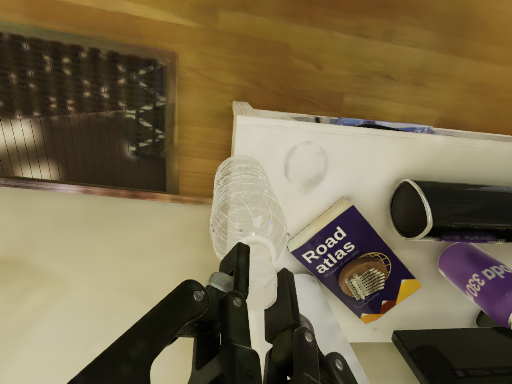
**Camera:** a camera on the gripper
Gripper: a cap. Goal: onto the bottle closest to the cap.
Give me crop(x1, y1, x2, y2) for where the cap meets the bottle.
crop(200, 230, 300, 330)
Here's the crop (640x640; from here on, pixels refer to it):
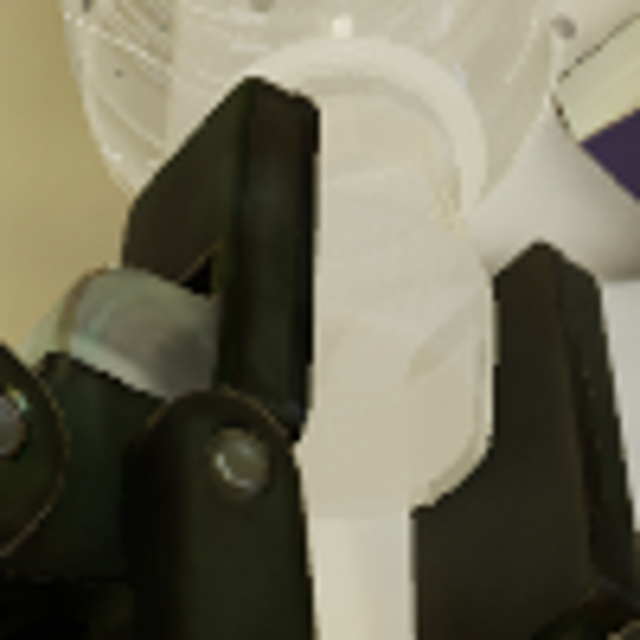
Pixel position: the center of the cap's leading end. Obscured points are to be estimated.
(336, 301)
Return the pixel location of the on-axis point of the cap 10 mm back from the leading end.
(329, 391)
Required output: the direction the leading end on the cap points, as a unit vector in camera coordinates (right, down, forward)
[0.06, -0.54, 0.84]
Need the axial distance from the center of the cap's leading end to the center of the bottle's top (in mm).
16.0 mm
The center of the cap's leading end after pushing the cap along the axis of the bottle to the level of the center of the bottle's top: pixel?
(322, 199)
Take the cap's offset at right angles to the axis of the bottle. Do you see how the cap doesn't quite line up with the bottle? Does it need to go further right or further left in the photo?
It needs to go further right.
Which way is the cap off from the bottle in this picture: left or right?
left
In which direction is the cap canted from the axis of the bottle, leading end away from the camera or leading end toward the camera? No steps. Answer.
Toward
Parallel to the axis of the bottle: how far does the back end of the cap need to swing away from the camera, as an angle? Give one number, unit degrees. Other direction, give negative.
-11
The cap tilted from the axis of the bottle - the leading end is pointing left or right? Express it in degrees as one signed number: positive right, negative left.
10
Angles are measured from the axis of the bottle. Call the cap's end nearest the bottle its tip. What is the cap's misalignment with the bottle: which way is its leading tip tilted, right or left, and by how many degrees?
Right, 10 degrees
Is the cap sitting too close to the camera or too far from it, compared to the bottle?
Too close
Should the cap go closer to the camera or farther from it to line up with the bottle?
Farther
